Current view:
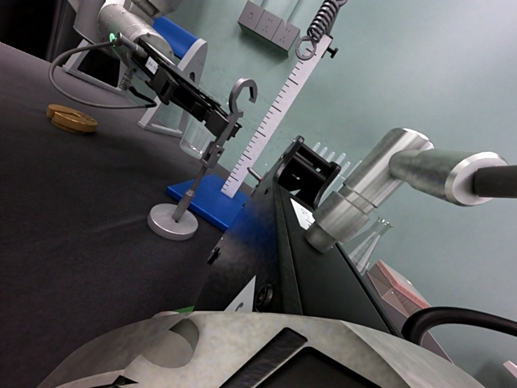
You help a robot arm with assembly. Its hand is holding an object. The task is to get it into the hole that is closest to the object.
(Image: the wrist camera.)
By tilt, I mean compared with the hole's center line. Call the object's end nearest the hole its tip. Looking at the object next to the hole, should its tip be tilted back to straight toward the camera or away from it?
Its tip should be tilted back toward the camera.
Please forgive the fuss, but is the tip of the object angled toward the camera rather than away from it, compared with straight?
No
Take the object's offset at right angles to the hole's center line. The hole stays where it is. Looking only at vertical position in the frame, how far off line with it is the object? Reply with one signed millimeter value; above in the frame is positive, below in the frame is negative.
+7.4 mm
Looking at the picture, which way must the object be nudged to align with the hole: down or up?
Down
